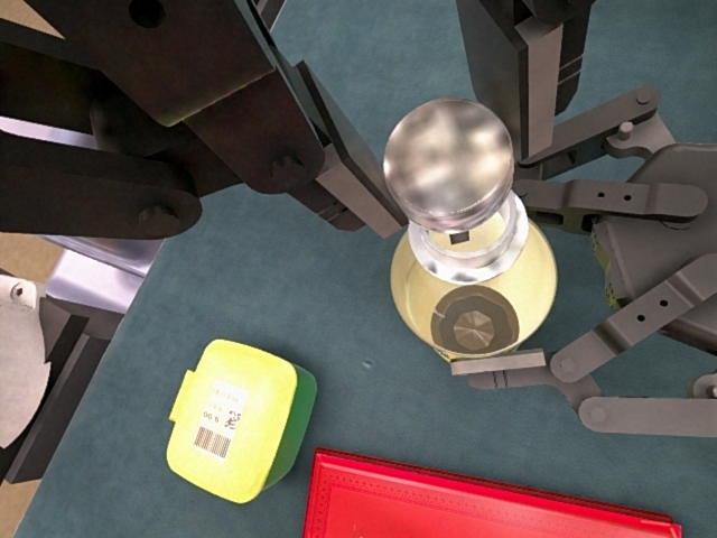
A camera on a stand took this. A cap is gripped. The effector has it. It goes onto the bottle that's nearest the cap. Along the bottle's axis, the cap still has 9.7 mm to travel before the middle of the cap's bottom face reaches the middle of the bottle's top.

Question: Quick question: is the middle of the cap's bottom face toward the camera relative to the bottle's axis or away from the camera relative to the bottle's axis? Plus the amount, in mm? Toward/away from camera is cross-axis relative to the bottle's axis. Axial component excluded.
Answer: away, 5 mm
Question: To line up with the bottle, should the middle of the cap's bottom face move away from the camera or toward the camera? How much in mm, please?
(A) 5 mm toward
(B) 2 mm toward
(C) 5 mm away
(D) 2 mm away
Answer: A
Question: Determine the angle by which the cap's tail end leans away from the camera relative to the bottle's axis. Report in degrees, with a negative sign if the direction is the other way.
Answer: -9
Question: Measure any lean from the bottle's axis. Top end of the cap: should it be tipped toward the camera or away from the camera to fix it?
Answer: away
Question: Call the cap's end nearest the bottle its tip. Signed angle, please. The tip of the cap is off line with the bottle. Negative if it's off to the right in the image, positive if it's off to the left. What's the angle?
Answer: -3°
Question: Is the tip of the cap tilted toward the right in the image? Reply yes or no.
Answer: yes
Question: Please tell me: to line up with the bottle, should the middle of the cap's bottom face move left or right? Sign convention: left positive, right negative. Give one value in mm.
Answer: -2
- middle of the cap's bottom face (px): (450, 175)
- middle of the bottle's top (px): (464, 211)
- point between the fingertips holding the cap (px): (438, 148)
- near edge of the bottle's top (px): (471, 258)
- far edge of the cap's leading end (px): (442, 120)
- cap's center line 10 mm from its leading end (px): (445, 160)
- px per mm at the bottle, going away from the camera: 3.7
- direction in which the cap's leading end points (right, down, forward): [0.31, 0.11, 0.95]
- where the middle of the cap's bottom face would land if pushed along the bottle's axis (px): (453, 193)
